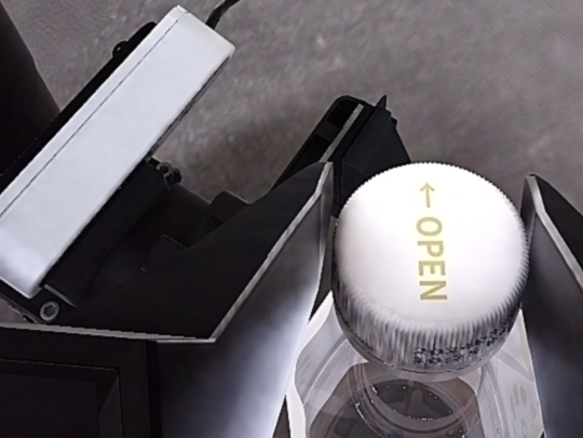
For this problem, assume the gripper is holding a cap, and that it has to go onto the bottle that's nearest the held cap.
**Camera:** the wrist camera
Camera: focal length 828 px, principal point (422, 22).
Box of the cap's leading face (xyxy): [333, 213, 517, 382]
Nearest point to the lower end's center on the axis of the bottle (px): (436, 305)

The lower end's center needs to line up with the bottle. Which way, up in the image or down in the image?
Down
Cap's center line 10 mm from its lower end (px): (430, 257)
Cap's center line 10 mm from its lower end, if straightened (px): (429, 271)

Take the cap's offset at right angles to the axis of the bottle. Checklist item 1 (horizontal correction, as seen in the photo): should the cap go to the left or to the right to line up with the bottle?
Right
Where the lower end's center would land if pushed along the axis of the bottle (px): (416, 338)
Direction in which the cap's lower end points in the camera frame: [-0.07, 0.74, 0.67]
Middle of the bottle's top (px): (425, 350)
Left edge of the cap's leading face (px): (332, 288)

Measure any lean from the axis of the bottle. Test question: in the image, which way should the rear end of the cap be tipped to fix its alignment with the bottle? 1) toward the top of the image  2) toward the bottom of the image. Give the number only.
2

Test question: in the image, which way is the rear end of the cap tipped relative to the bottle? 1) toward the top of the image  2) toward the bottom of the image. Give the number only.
1
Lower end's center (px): (425, 290)
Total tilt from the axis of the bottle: 14 degrees
